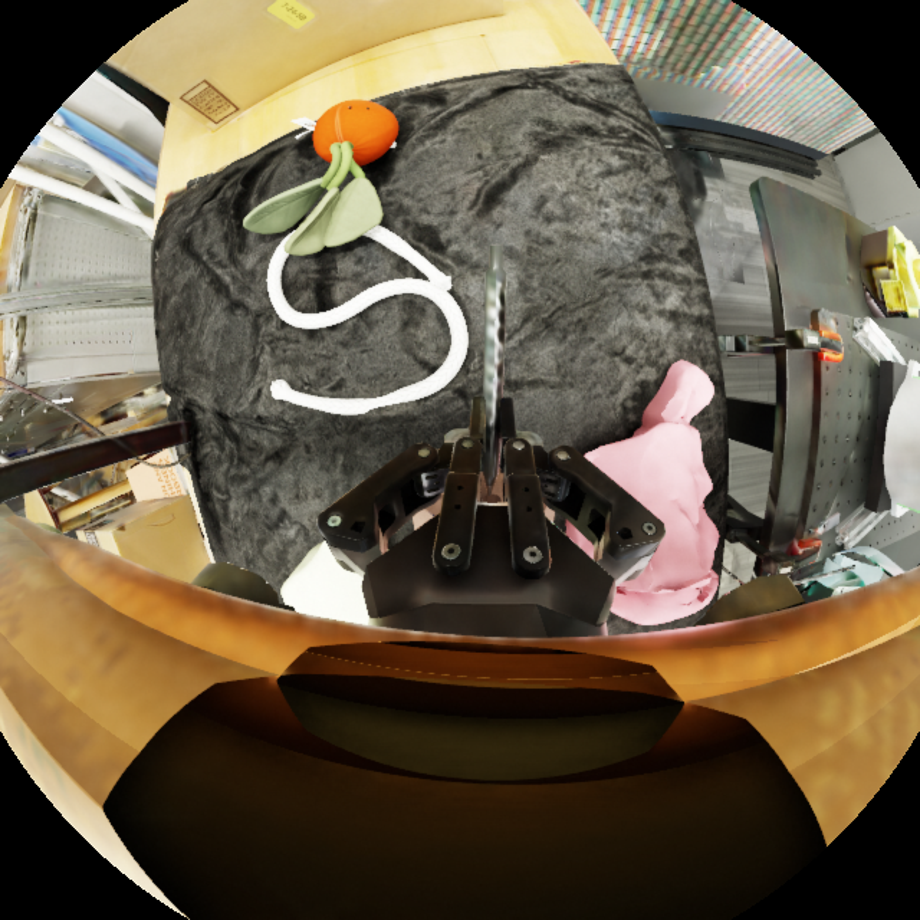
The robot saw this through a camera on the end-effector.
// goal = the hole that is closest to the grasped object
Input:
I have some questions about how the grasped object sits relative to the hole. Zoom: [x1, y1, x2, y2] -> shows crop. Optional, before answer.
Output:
[390, 400, 540, 550]
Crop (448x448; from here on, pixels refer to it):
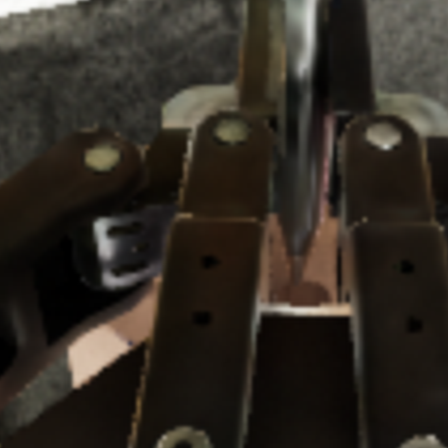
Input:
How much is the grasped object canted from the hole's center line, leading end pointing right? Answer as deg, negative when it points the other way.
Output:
-1
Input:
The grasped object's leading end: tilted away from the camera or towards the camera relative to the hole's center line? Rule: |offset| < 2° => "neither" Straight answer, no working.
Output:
neither
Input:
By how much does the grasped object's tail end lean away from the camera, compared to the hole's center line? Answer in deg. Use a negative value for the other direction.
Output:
0
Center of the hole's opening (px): (303, 299)
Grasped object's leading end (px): (295, 282)
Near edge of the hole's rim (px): (302, 318)
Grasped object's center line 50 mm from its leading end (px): (304, 76)
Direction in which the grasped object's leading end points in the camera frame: [0.01, 0.81, 0.59]
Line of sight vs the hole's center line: 48°
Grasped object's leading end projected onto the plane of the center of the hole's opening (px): (295, 293)
